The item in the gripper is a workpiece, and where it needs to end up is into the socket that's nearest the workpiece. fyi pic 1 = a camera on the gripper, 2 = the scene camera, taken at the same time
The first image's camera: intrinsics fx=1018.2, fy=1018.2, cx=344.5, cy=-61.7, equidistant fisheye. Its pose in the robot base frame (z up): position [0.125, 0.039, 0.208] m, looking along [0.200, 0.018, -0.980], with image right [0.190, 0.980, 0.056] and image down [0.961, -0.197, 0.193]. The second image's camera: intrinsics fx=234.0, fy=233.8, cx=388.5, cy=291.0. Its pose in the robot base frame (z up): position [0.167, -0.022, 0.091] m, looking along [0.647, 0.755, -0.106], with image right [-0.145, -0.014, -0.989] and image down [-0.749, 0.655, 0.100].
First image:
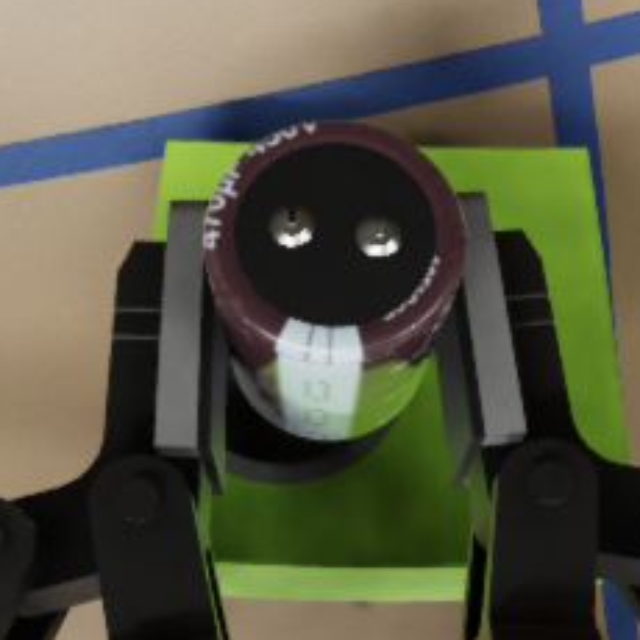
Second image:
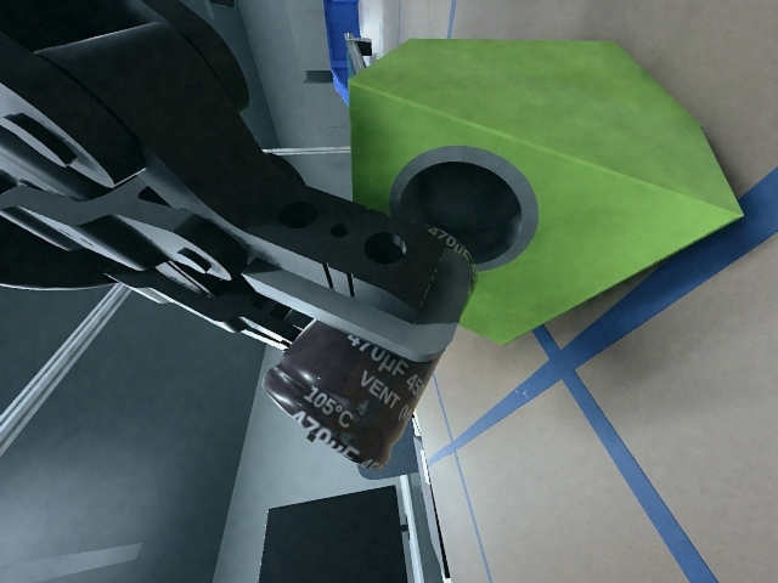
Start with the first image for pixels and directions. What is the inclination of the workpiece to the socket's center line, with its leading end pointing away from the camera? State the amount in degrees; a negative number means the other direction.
6.7
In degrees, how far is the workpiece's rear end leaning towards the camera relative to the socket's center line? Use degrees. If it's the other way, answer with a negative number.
6.7
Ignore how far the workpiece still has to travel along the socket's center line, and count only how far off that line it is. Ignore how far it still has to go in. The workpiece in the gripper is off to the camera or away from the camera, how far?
To the camera, 2.2 mm.
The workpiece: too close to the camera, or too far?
Too close
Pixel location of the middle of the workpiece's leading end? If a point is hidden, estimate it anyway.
(328, 349)
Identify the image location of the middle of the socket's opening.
(282, 365)
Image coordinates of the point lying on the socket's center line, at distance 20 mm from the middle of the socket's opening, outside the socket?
(278, 318)
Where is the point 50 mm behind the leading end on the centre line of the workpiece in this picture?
(335, 232)
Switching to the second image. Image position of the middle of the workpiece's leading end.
(428, 263)
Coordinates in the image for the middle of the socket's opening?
(454, 222)
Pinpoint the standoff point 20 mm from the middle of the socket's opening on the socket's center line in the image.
(431, 271)
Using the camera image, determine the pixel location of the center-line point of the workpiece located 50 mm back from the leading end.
(320, 423)
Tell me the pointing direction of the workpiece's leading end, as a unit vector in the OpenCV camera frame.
[0.53, -0.72, 0.45]
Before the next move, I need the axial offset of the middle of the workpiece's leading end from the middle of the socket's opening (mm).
11.9 mm
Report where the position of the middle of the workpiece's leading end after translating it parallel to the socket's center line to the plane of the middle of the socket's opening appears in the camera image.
(441, 238)
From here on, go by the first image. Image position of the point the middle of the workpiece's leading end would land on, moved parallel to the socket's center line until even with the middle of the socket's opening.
(328, 376)
